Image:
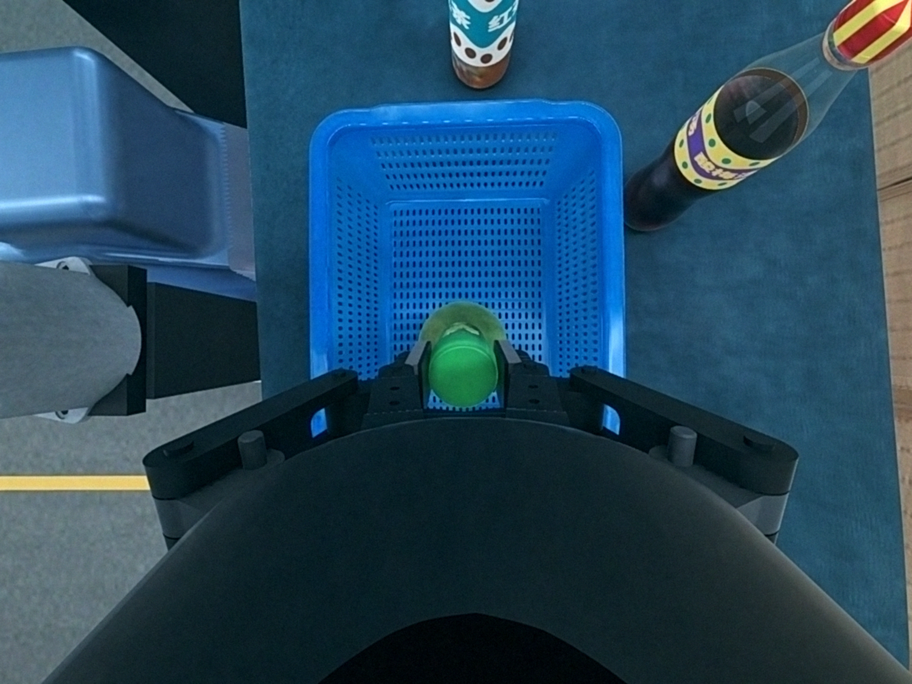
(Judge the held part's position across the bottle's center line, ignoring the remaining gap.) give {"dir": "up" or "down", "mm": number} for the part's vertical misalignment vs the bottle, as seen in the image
{"dir": "down", "mm": 7.2}
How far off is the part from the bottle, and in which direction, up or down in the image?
7.2 mm down
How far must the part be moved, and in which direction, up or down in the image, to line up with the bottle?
7.2 mm up
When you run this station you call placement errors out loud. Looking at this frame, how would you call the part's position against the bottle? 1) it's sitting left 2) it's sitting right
2
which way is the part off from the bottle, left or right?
right
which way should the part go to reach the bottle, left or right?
left
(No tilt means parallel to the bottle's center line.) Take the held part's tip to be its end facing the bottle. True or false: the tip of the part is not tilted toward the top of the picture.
False
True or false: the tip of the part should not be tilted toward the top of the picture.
True
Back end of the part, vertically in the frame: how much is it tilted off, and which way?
16°, down
